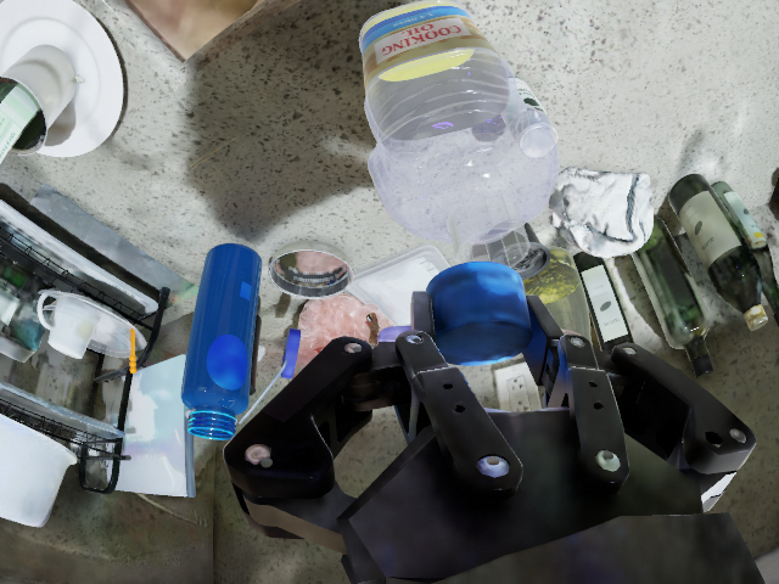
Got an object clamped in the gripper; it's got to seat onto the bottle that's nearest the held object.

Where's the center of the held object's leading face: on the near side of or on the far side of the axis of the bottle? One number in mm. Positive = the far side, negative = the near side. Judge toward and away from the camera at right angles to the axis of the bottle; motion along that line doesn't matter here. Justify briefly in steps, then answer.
Leading end at (474, 289), bottle at (493, 252)
Gap along the axis ≈ 22.1 mm
Pushed straight on, it lands at (465, 248)
Its miss has a component of 10.8 px to the near side
Scale that way ≈ 1.3 px/mm
Offset = 10.8 / 1.3 = 8.3 mm
So: -8.3

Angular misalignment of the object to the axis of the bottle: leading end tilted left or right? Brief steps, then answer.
Leading end at (474, 289)
20 mm back along its center line: (478, 331)
If it were straight, that would be at (482, 331)
The difference has a component of 3.6 px left
At about 2.51 px/mm, that's 3.6 / 2.51 = 1.4 mm
Its rear end leans asin(1.4 / 20) = 4° that way, so its leading end points right
So: Right

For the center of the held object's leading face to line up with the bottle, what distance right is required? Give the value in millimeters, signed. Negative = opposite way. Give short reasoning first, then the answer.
Leading end at (474, 289), bottle at (493, 252)
Gap along the axis ≈ 22.1 mm
Pushed straight on, it lands at (465, 248)
Its miss has a component of 26.3 px left
Scale that way ≈ 2.16 px/mm
Offset = 26.3 / 2.16 = 12.2 mm
So: 12.2

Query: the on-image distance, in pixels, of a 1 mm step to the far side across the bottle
1.3

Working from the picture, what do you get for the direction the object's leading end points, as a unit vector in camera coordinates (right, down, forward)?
[0.01, -0.85, 0.53]

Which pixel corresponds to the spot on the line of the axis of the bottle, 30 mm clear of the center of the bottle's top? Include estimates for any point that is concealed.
(507, 307)
